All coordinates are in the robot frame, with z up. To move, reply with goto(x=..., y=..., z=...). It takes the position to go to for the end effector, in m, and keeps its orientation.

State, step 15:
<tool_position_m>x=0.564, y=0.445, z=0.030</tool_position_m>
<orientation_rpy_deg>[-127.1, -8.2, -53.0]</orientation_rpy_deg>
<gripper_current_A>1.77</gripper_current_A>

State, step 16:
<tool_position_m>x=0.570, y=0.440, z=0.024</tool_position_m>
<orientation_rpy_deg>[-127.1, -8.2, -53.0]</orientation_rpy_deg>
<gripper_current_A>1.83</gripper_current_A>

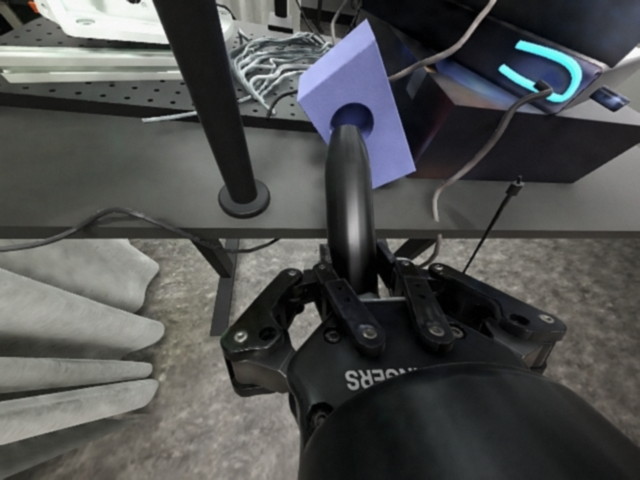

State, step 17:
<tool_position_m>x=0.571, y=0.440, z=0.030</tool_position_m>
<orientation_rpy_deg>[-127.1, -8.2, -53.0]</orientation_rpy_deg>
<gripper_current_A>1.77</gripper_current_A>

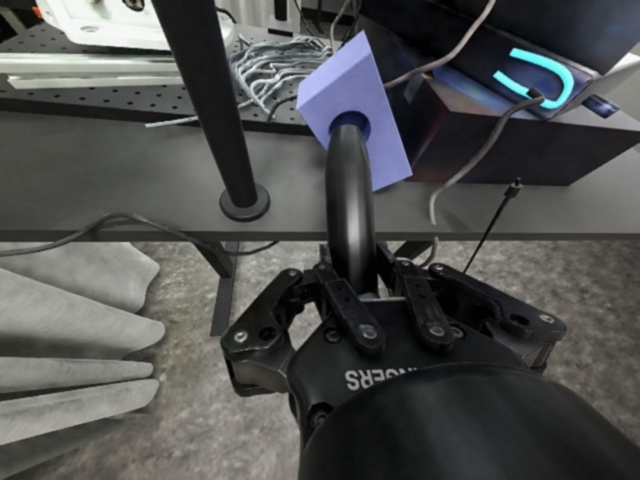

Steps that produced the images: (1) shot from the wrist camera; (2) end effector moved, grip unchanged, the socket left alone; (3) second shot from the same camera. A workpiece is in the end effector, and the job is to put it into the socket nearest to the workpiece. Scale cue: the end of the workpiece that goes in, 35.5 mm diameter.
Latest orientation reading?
[-127.1, -8.2, -53.0]
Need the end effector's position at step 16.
x=0.570, y=0.440, z=0.024
